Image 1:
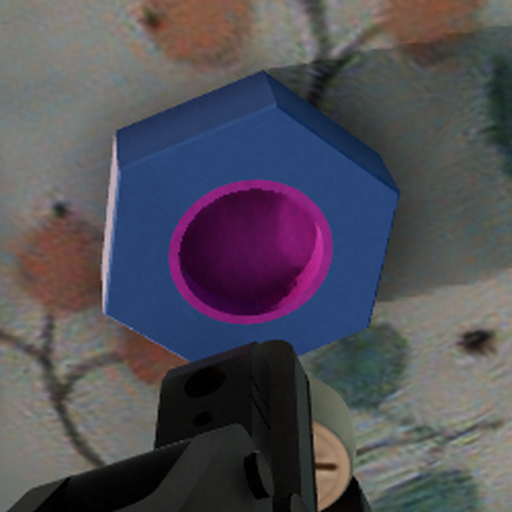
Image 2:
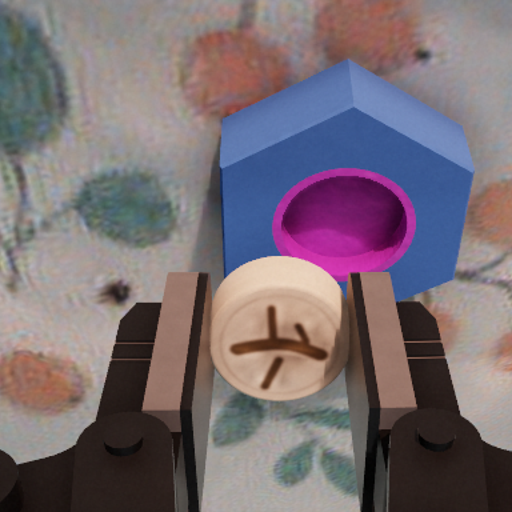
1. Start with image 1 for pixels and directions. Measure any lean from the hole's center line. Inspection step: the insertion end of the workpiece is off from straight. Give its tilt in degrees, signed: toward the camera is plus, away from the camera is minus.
3°

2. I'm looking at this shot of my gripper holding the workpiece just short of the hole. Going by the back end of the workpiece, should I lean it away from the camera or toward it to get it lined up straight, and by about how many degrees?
Toward the camera, 3°

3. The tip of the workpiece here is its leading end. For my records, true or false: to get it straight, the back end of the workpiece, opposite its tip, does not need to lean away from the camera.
True

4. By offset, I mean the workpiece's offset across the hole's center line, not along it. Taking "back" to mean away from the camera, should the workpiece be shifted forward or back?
forward

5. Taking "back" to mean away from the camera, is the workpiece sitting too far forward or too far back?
too far back

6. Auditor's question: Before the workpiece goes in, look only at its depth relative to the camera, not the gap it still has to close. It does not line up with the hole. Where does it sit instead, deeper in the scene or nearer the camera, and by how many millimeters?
Deeper in the scene, 14.5 mm

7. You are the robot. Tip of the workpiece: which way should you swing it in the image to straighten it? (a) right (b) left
b

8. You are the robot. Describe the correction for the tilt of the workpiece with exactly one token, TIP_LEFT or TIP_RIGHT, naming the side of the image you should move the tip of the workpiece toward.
TIP_LEFT

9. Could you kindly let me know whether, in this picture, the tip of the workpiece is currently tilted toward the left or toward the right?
The tip is tilted toward the right.
